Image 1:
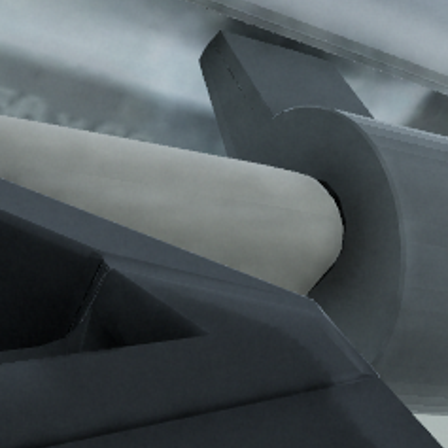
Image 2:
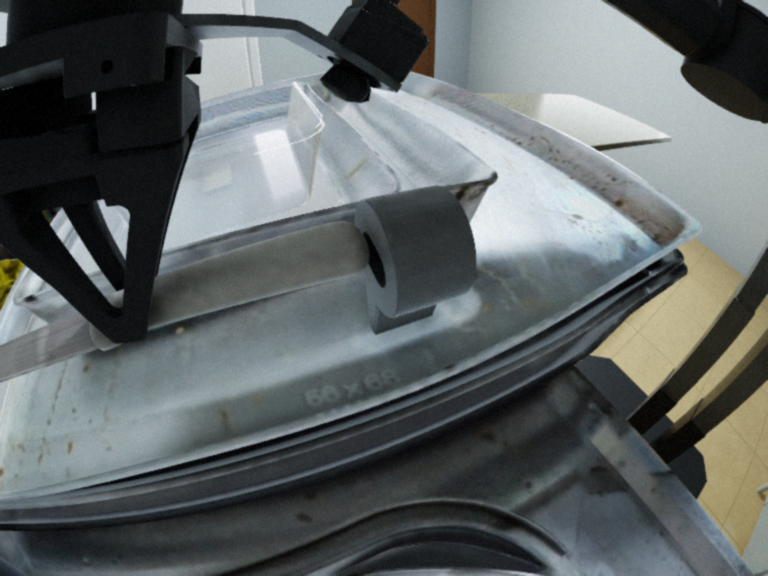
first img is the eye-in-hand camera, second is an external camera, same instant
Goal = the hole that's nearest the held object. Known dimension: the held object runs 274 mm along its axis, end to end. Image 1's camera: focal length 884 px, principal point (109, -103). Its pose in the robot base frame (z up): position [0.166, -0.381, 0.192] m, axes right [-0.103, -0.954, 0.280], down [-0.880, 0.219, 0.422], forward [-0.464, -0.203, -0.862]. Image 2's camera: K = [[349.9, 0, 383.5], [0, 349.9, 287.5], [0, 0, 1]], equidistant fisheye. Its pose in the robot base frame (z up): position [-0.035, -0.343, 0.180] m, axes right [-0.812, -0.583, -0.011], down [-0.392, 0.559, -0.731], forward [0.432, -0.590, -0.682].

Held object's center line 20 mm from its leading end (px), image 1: (218, 233)
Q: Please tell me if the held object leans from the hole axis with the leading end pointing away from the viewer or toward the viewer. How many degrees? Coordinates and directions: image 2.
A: 0.2° toward
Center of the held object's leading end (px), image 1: (314, 249)
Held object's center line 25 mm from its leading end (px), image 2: (304, 259)
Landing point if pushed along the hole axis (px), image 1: (323, 250)
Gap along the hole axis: 2.0 mm
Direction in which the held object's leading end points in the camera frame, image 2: [0.92, -0.28, 0.26]
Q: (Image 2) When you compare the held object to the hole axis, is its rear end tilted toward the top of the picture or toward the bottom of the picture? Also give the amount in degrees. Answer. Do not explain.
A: 0.9° down
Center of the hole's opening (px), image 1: (295, 246)
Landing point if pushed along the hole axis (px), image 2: (369, 242)
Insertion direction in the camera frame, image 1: [0.86, 0.29, 0.42]
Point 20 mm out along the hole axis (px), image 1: (203, 231)
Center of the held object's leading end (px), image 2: (364, 243)
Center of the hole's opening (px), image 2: (373, 259)
